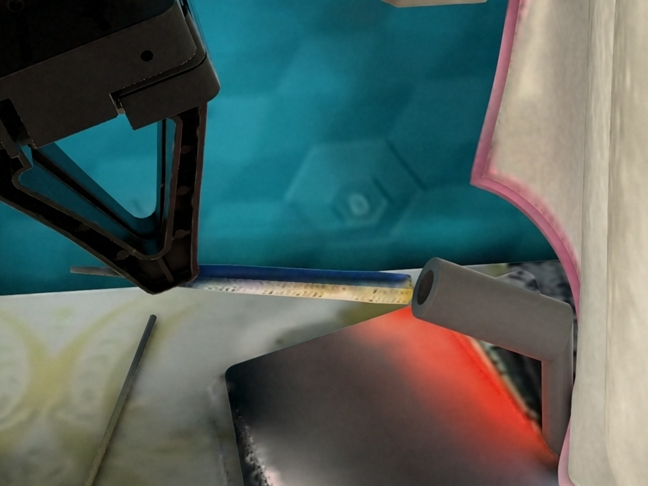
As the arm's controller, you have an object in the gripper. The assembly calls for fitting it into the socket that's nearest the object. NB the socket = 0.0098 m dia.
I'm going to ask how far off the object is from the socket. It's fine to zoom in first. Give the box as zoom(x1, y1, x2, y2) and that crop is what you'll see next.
zoom(320, 230, 500, 410)
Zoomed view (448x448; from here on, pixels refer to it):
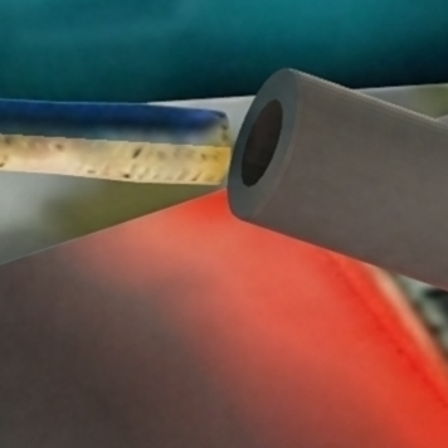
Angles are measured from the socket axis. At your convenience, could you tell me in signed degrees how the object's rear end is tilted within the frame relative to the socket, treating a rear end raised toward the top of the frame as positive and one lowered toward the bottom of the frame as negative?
-15°
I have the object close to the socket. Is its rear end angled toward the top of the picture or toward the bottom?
Bottom
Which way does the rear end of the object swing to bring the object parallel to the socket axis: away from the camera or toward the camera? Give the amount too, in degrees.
toward, 1°
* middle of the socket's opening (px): [261, 143]
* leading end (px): [219, 147]
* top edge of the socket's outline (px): [277, 99]
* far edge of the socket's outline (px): [247, 138]
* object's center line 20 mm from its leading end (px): [39, 136]
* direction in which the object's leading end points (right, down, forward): [0.97, 0.06, 0.25]
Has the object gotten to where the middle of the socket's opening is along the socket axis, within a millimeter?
no
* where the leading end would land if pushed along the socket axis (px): [254, 159]
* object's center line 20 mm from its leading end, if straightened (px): [49, 88]
